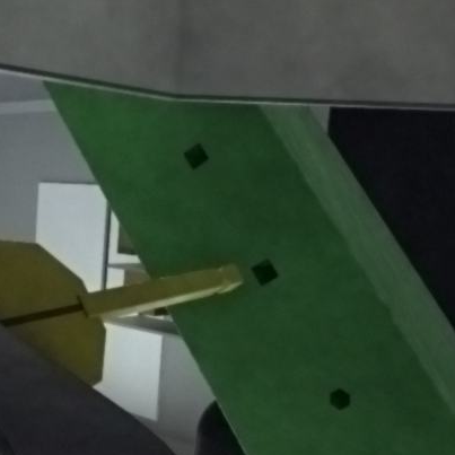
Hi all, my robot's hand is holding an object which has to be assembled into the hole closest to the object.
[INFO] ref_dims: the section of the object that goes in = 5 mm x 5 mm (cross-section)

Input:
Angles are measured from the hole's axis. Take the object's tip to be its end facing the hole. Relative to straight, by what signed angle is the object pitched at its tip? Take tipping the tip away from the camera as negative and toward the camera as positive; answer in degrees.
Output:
+13°
